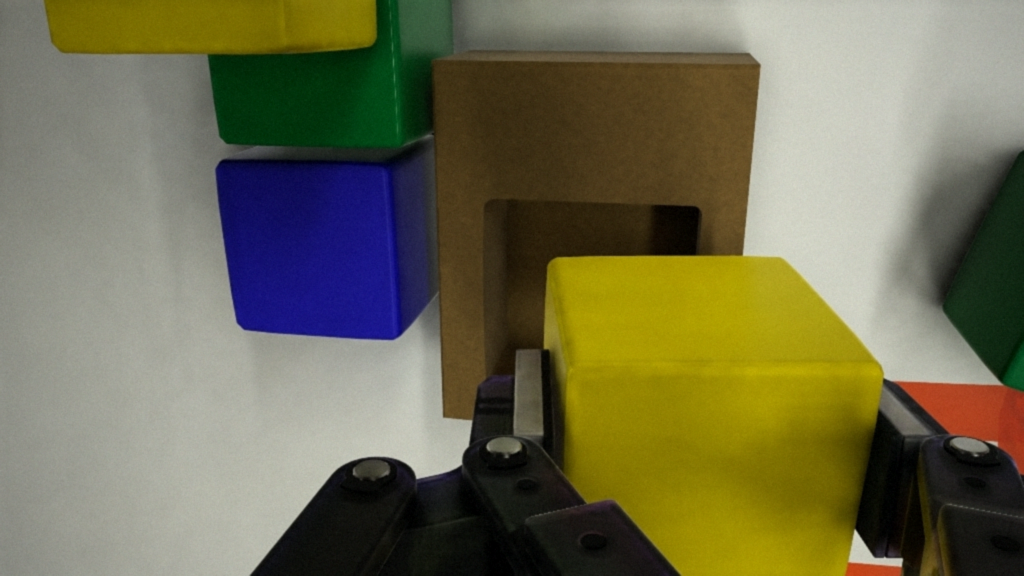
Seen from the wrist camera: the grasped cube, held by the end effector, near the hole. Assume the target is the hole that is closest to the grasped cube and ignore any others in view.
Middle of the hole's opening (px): x=586, y=303
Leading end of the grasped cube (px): x=657, y=359
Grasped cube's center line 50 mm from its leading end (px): x=704, y=501
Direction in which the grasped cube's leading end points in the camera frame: [0.01, -0.39, 0.92]
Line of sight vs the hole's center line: 21°
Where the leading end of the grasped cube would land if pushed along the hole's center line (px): x=662, y=306
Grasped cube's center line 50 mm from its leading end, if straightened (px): x=645, y=482
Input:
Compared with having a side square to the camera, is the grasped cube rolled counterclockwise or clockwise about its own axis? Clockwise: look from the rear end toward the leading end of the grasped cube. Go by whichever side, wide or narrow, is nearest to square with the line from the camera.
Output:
Clockwise
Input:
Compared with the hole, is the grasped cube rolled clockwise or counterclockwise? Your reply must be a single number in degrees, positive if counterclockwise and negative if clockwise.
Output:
-1
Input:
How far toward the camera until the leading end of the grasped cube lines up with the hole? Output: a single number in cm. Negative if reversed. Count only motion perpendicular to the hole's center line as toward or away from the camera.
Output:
-0.37
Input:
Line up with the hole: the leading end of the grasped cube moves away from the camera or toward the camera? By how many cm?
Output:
Away, 0.37 cm
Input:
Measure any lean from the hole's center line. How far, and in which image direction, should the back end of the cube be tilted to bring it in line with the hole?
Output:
12° to the left
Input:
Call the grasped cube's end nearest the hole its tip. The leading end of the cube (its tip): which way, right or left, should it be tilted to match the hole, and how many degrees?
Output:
Right, 12°
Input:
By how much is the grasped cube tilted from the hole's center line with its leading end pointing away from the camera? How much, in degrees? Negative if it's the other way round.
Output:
-2
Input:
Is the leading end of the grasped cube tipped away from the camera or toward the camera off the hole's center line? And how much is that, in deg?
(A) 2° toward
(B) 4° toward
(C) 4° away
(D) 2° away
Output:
A
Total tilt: 12°
